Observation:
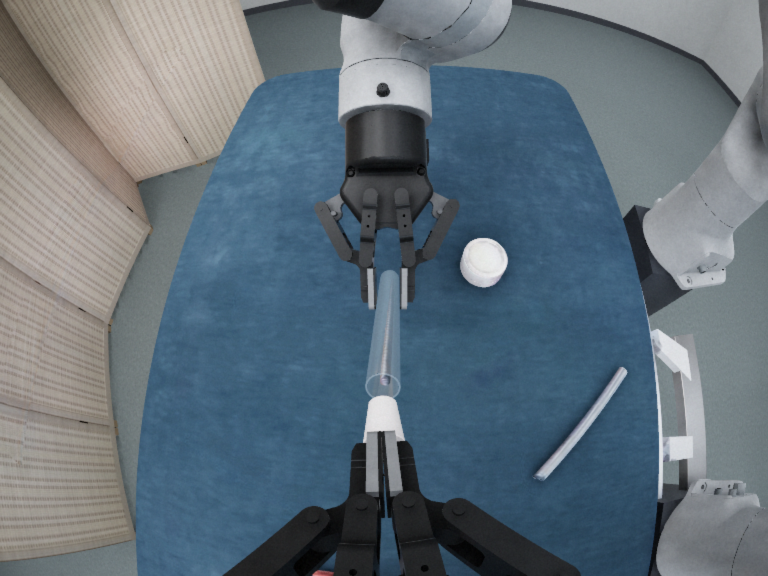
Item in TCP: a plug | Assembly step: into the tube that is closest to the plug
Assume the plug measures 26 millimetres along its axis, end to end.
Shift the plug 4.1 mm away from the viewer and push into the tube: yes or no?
No. Swing the plug's back end 4° to the left and 14° toward the viewer, pivoting on its leading end. Then make that move, and push it straight in.
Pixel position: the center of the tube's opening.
(382, 387)
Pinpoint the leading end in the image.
(382, 403)
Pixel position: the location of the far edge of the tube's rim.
(382, 399)
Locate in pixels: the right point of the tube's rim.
(398, 388)
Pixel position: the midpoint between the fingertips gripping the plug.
(382, 453)
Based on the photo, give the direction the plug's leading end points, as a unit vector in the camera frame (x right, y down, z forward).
[-0.03, -0.58, 0.82]
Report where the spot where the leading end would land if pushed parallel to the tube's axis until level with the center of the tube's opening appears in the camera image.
(383, 382)
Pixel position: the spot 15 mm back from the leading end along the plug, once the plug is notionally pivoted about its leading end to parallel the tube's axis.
(381, 421)
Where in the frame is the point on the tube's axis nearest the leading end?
(381, 408)
